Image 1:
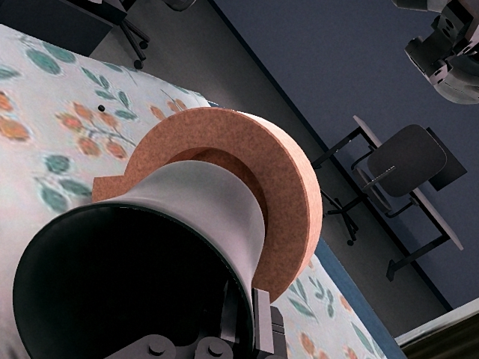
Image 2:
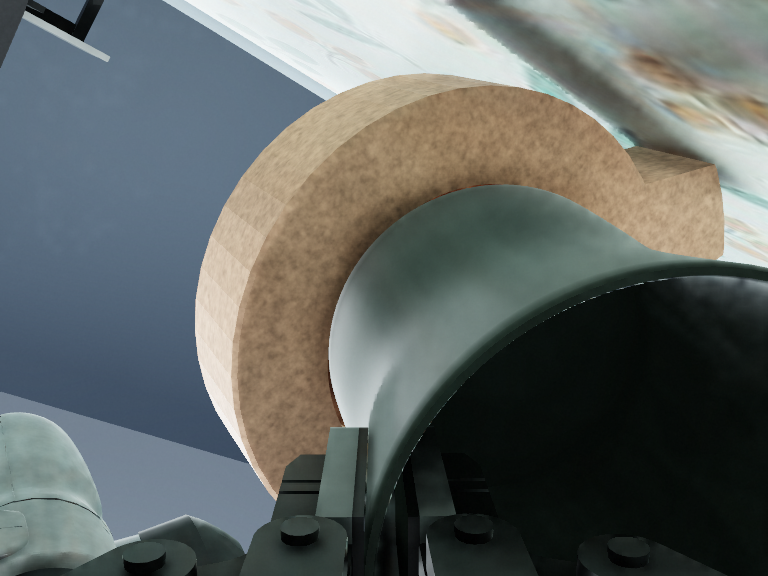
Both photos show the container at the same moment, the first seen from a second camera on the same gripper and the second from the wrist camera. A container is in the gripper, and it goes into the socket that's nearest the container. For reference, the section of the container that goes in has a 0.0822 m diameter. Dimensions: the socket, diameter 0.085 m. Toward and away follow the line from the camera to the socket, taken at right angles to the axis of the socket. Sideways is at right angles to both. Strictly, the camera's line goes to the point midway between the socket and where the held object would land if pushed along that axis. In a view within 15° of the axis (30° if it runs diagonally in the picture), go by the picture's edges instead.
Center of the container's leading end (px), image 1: (195, 227)
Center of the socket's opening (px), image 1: (204, 214)
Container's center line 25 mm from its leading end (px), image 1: (183, 244)
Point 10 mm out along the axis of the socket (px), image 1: (196, 217)
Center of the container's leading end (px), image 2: (490, 344)
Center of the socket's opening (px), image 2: (473, 339)
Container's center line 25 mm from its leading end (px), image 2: (520, 381)
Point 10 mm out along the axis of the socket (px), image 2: (493, 352)
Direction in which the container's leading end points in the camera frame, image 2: [-0.15, -0.27, 0.95]
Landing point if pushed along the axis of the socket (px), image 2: (461, 326)
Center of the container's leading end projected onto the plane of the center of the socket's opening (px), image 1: (206, 223)
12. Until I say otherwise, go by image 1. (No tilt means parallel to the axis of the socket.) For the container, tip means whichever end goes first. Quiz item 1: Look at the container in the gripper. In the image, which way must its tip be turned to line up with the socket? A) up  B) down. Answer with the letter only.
B
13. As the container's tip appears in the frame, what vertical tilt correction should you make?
Tip tilted down
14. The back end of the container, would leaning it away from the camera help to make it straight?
Yes
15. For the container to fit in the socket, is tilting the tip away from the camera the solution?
No
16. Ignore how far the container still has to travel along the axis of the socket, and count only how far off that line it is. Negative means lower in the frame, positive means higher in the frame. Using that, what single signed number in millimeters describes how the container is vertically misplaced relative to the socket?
-5.9 mm
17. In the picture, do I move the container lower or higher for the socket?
Move it higher in the picture.
